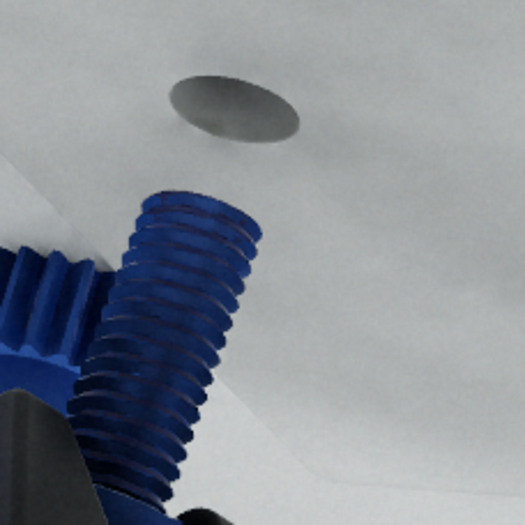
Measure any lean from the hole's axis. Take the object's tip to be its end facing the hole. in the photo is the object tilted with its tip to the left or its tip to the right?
right

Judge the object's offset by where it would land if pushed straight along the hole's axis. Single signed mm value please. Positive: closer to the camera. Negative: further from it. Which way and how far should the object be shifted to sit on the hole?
-2.9
